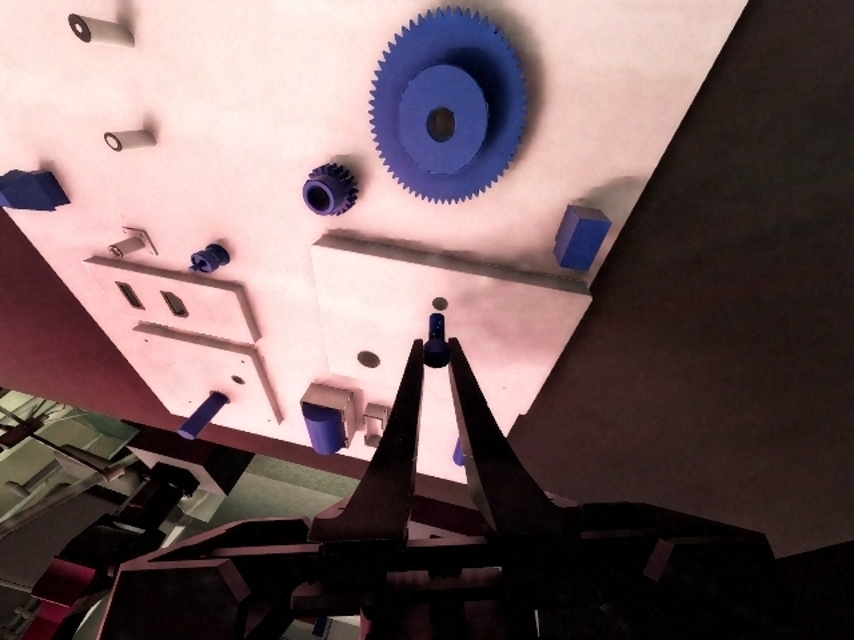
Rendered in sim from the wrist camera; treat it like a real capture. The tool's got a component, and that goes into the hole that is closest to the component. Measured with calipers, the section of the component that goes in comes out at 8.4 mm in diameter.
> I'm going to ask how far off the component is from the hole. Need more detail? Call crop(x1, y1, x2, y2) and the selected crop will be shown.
crop(360, 270, 500, 410)
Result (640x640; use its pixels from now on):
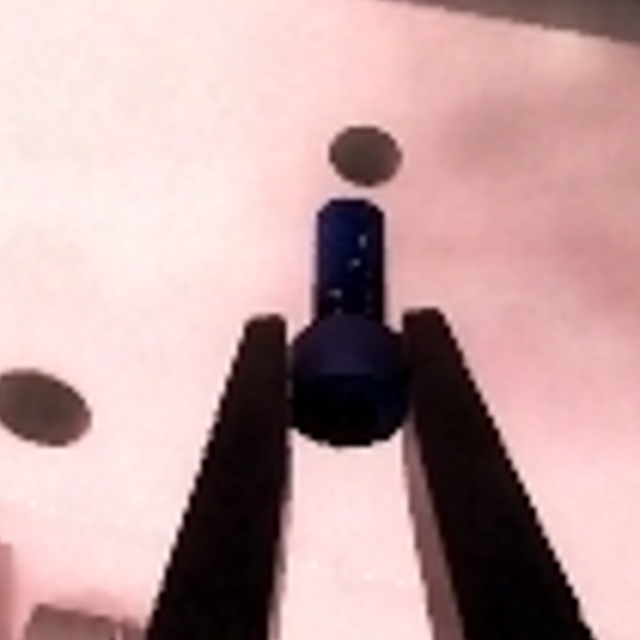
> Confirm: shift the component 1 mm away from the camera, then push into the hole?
No. That move goes the wrong way. Swing the component's rear end 9° left and 5° towards the camera, pivoting on its leading end. Move the component 1 mm towards the camera. Then slide it straight in.
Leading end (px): (349, 218)
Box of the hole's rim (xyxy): [329, 126, 401, 186]
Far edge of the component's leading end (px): (342, 243)
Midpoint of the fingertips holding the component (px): (332, 326)
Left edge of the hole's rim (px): (330, 148)
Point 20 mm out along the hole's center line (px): (340, 256)
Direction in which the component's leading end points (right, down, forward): [0.03, -0.70, 0.71]
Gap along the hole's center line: 12 mm
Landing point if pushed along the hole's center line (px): (364, 160)
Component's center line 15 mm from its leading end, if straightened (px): (328, 301)
